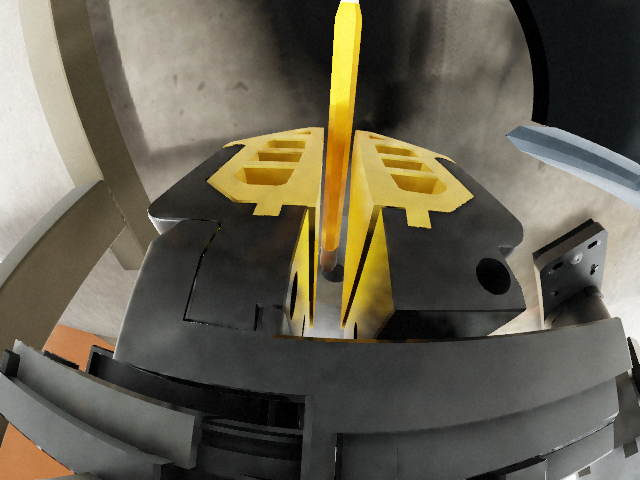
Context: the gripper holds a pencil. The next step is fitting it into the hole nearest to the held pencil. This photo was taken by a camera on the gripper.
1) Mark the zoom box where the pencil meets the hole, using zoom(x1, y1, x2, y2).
zoom(280, 200, 380, 300)
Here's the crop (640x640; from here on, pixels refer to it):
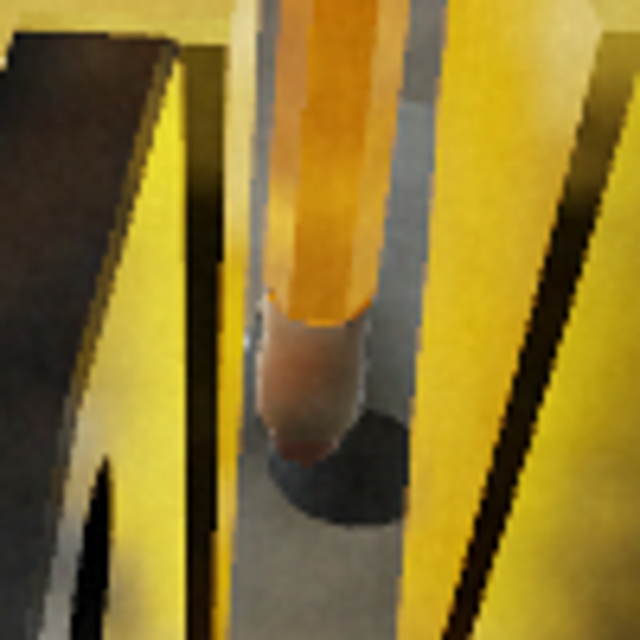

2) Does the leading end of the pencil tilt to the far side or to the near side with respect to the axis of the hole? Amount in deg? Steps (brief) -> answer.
If it were straight, the pencil would be seen about 44° from end-on
It's seen about 42° from end-on
Its rear end leans 44 - 42 = 2° to the near side, so its leading end points to the far side
So: far side, 2°

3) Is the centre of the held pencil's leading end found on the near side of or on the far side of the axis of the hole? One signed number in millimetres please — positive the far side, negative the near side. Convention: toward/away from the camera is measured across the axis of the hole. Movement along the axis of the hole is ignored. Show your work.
Leading end at (304, 439), hole at (350, 464)
Gap along the axis ≈ 0.2 mm
Pushed straight in, it lands at (304, 441)
Its miss has a component of 14.3 px to the far side
Scale that way ≈ 9.56 px/mm
Offset = 14.3 / 9.56 = 1.5 mm
So: 1.5

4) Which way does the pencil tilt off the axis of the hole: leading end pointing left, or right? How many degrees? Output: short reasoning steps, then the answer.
Leading end at (304, 439)
30 mm back along its center line: (333, 126)
If it were straight, that would be at (361, 117)
The difference has a component of 25.0 px left
At about 15.56 px/mm, that's 25.0 / 15.56 = 1.6 mm
Its rear end leans asin(1.6 / 30) = 3° that way, so its leading end points right
So: right, 3°
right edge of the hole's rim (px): (433, 480)
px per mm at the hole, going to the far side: 9.6
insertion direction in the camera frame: [-0.10, 0.76, 0.64]
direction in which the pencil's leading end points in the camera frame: [-0.04, 0.74, 0.68]
